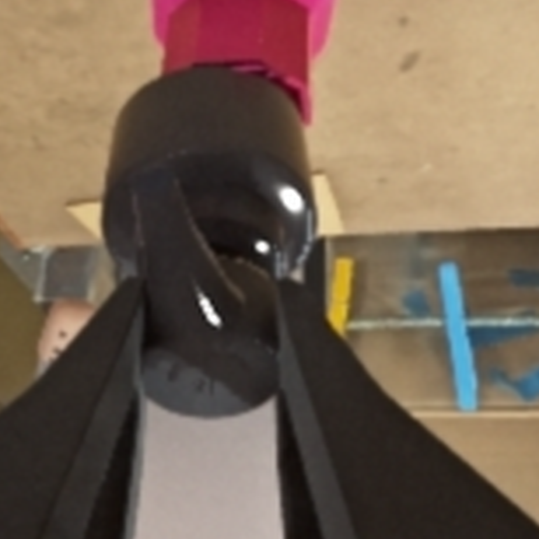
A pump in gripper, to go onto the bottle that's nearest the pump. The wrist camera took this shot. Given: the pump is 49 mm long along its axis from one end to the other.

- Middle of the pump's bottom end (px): (209, 147)
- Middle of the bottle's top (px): (237, 108)
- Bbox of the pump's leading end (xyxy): [111, 65, 306, 218]
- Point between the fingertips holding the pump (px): (211, 310)
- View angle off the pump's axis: 38°
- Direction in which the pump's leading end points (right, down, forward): [-0.02, -0.60, 0.80]
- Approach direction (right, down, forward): [0.06, -0.82, 0.56]
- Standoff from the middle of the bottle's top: 0.91 cm
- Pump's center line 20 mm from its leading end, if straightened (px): (200, 247)
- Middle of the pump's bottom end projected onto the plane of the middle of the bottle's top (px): (212, 107)
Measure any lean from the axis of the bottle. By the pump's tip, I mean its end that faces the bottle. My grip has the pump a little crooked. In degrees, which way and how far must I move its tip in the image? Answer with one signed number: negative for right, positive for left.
-4°
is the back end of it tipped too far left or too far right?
right
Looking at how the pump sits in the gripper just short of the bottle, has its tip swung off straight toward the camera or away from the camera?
Its tip has swung 19° away from the camera.
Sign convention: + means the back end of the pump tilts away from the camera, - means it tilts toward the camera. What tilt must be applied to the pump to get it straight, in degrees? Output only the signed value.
+19
